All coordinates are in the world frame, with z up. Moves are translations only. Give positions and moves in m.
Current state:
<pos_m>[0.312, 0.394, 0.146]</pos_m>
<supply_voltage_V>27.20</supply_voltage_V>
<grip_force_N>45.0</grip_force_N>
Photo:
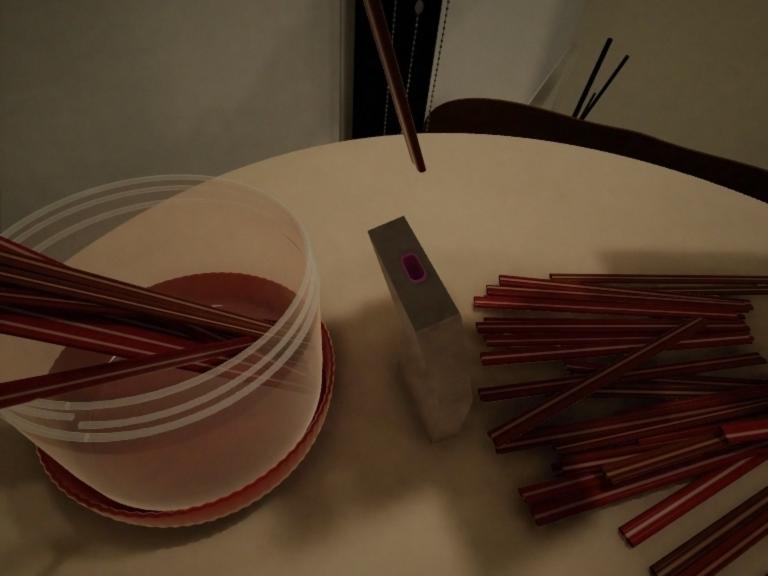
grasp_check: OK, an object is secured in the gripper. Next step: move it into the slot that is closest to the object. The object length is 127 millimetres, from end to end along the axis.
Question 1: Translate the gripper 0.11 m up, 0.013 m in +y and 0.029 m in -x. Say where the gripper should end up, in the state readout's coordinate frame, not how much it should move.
[0.283, 0.407, 0.256]
